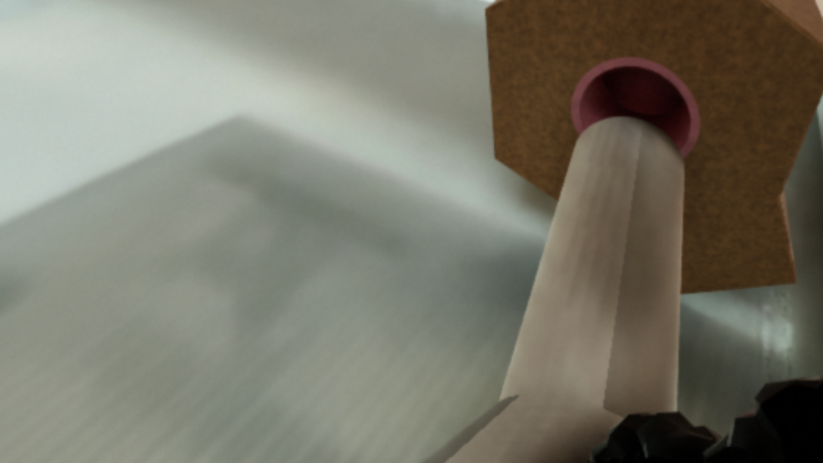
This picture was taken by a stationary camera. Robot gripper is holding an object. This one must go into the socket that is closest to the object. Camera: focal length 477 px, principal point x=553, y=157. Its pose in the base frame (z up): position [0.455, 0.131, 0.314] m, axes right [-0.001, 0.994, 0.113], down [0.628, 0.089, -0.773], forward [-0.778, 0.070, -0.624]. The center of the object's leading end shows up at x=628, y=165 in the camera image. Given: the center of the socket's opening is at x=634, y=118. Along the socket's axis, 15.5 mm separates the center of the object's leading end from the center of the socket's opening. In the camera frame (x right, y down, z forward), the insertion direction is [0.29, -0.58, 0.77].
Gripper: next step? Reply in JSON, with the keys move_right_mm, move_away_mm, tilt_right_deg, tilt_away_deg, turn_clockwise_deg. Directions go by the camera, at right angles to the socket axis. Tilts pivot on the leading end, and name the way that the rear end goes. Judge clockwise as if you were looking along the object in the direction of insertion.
{"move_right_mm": -1.1, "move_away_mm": 1.7, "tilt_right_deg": -1, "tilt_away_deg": 2, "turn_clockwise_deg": 0}
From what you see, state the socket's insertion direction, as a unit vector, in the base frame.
[-0.96, 0.29, 0.00]
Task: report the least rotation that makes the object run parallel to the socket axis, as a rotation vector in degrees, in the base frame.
[1, 2, -1]
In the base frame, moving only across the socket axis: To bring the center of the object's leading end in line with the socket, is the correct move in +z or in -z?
-z
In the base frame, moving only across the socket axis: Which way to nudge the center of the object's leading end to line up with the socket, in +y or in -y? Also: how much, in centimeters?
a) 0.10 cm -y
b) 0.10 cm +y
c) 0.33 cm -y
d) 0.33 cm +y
a
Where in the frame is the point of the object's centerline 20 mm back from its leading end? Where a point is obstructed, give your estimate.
x=604, y=265
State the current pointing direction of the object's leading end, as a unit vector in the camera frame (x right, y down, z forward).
[0.26, -0.55, 0.79]
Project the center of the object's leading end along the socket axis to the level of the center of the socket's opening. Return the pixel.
x=642, y=112
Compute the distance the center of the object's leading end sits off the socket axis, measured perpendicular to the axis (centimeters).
0.20
